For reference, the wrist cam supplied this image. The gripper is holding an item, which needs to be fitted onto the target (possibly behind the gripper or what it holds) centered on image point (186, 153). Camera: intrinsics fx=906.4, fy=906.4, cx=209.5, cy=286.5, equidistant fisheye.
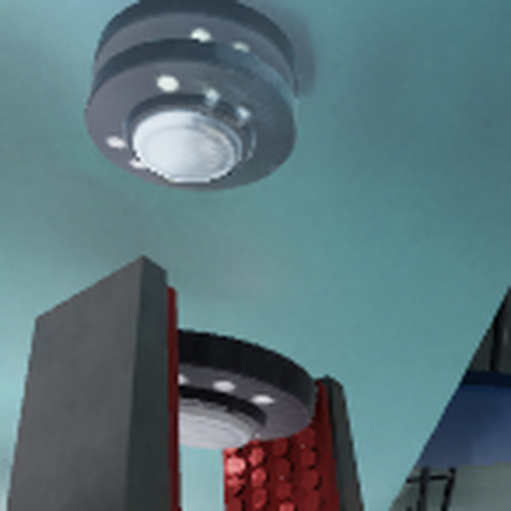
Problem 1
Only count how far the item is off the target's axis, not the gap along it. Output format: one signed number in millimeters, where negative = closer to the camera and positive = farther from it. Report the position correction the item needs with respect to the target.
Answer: -10.3
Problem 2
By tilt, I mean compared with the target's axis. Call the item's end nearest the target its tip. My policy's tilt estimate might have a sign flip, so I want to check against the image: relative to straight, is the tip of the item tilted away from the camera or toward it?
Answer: The tip is tilted toward the camera.
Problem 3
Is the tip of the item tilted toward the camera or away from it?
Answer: toward
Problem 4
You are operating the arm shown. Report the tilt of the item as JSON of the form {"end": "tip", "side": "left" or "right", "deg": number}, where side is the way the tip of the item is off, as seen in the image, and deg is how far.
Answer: {"end": "tip", "side": "right", "deg": 3}
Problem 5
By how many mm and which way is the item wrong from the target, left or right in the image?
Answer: 6.7 mm right
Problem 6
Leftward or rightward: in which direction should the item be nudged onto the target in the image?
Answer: Leftward
